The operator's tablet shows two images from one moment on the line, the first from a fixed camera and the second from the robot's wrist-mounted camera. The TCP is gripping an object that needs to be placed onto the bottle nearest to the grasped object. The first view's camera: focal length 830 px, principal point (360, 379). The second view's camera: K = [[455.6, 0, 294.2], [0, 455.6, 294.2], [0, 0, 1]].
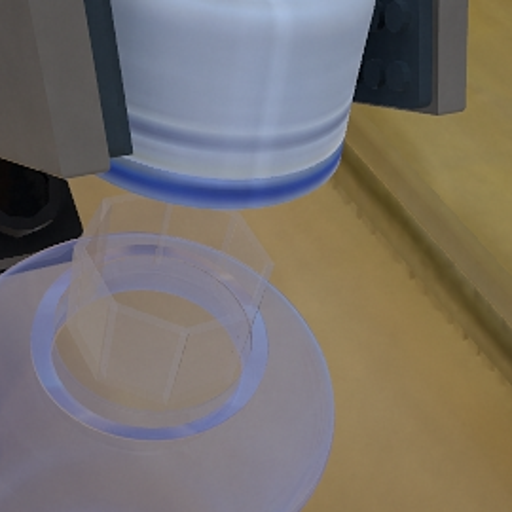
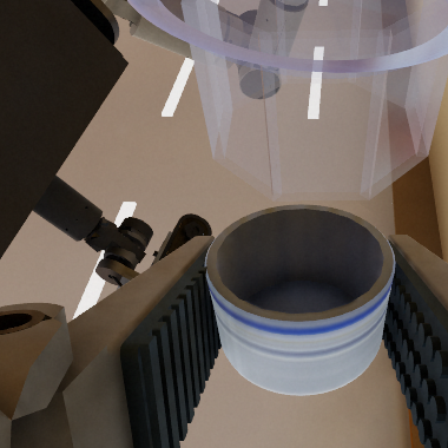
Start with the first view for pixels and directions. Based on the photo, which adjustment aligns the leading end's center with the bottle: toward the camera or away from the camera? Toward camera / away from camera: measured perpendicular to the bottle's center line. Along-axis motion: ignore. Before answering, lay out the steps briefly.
The first view: leading end at (198, 124), bottle at (179, 256)
The second view: leading end at (299, 254), bottle at (320, 131)
Let g be the gap along the axis, d the offset away from the first view's camera, and s the offset to the right in the first view
s ≈ -1.5 mm
In the first view it looks 15.3 mm out along the axis: 0.68 g + 0.73 d + 0.01 s = 15.3
In the second view it looks -3.3 mm across the axis (right is positive): 0.62 d + 0.79 s = -3.3
Solving: g = 26.2 mm, d = -3.4 mm
Answer: away
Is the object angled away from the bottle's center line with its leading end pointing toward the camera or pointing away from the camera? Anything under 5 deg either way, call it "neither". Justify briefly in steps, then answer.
If it were straight, the object would be seen about 52° from end-on
It's seen about 60° from end-on
Its tail end leans 60 - 52 = 8° away from the camera, so its leading end points toward the camera
Answer: toward
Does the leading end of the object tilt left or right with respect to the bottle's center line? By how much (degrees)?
right, 6 deg
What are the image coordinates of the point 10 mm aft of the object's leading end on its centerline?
(207, 41)
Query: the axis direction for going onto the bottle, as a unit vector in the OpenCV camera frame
[-0.33, 0.55, 0.77]
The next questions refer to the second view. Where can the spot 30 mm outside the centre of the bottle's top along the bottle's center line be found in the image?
(317, 275)
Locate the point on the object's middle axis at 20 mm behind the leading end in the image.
(300, 329)
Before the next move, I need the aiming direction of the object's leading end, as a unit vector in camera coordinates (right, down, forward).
[-0.02, -0.73, -0.68]
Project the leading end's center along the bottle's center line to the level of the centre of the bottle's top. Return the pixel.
(295, 123)
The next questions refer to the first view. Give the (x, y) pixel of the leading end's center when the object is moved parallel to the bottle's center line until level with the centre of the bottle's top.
(165, 270)
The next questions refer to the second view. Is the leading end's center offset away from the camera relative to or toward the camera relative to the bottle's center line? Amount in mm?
away, 1.9 mm
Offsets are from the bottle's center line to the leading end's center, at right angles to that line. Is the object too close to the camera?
No.
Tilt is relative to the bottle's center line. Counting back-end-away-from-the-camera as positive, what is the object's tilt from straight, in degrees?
-11 degrees
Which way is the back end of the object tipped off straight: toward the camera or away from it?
The back end is tipped toward the camera.
